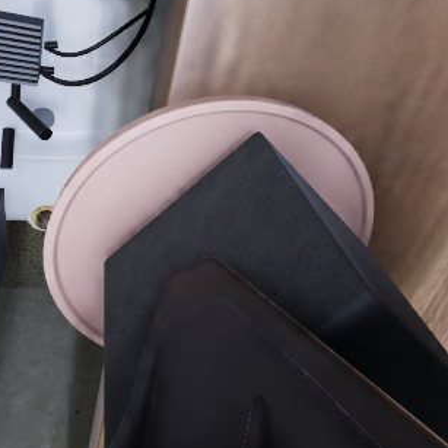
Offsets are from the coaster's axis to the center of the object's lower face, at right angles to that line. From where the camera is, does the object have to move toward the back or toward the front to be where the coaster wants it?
back
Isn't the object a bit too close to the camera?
Yes
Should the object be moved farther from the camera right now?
Yes
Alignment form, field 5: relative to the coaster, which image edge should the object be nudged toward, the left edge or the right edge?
Left edge
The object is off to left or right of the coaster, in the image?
Right
